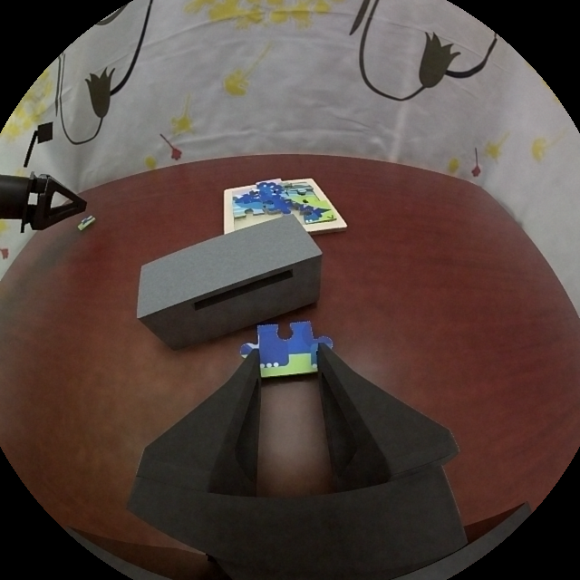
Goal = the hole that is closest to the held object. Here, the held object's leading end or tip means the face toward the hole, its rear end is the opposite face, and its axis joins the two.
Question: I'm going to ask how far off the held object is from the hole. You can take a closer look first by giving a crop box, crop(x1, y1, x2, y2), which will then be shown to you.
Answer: crop(140, 190, 380, 430)
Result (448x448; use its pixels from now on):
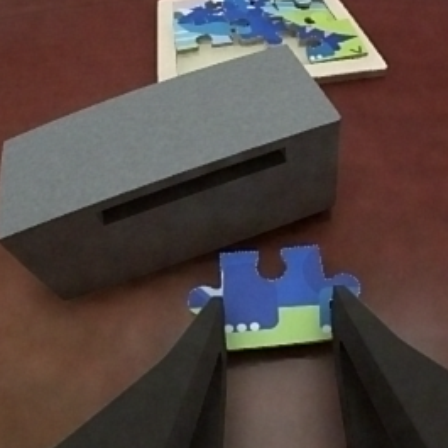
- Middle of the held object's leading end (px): (269, 251)
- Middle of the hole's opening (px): (191, 186)
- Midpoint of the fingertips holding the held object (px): (277, 308)
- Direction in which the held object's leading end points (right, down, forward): [-0.13, -0.79, 0.60]
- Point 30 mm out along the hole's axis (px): (225, 285)
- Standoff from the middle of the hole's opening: 11.3 mm
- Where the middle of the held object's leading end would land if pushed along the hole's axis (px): (256, 222)
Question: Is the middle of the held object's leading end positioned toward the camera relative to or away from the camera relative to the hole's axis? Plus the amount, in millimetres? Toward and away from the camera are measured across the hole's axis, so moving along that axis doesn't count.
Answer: Away, 27.1 mm
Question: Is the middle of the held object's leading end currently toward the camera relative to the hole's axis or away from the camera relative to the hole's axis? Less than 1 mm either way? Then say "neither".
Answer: Away
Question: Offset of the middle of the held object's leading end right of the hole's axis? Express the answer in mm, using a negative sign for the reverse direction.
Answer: 13.7
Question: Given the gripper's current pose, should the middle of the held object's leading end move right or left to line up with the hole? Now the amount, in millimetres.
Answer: Left, 13.7 mm
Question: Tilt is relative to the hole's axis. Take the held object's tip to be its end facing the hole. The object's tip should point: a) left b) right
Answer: a
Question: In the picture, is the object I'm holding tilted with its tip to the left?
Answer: No
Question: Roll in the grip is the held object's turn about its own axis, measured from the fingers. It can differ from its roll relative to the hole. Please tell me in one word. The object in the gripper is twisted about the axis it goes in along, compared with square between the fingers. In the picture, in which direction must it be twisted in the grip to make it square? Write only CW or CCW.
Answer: CCW
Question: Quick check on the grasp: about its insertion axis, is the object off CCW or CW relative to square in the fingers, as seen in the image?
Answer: CW
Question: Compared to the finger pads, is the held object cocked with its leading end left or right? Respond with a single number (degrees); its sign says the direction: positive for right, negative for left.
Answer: -5
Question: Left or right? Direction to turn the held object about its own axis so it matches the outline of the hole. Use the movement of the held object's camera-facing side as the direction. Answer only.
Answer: Left
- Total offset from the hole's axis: 30.3 mm
